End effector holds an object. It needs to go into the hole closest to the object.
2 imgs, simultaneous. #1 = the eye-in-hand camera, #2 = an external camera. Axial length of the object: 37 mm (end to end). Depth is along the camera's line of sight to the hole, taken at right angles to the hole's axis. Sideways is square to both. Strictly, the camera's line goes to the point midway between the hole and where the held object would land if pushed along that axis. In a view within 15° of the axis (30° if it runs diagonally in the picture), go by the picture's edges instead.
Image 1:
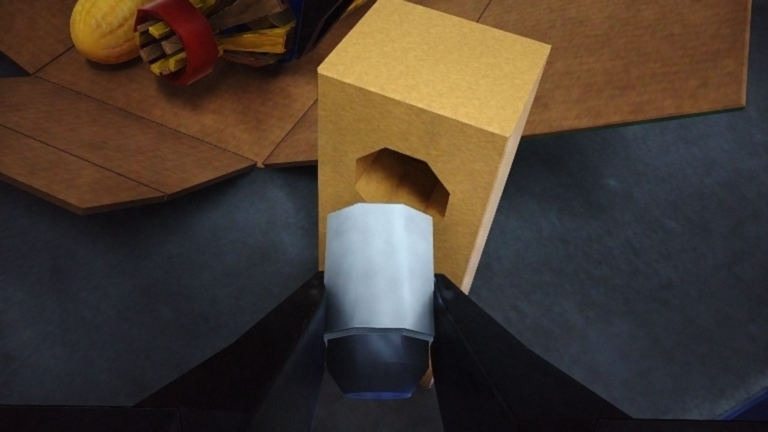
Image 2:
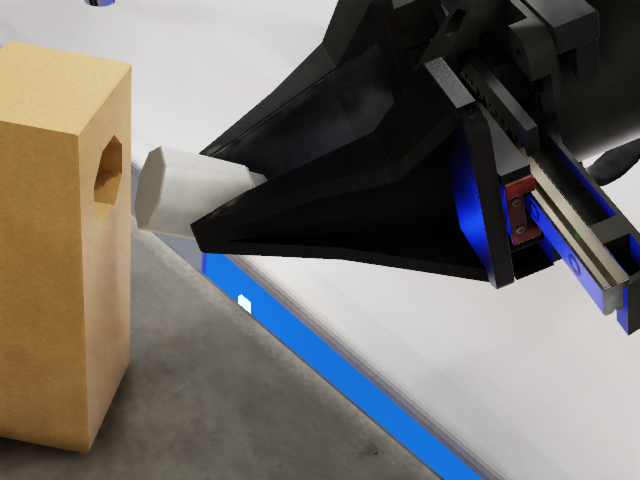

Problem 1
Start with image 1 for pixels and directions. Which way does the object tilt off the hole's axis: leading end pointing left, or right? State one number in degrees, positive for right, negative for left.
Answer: -27
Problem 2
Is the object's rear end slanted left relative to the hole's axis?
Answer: no
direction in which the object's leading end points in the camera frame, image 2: [-0.86, -0.18, -0.48]
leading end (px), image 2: (148, 187)
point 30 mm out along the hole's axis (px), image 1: (343, 287)
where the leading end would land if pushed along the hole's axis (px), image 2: (108, 179)
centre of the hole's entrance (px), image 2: (108, 179)
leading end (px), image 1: (379, 222)
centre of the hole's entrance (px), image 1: (400, 190)
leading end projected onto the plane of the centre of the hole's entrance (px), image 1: (398, 189)
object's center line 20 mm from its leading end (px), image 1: (378, 311)
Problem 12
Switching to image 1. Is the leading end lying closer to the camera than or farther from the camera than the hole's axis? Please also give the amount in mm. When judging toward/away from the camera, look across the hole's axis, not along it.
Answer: 0.1 mm closer
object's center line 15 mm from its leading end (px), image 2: (199, 198)
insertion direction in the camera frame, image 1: [0.40, -0.68, 0.62]
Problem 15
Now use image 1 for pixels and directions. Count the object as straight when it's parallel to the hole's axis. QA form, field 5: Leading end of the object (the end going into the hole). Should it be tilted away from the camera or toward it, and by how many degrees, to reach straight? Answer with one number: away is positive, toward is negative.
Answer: 13°
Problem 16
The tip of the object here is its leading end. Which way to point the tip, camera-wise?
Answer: Away from the camera.
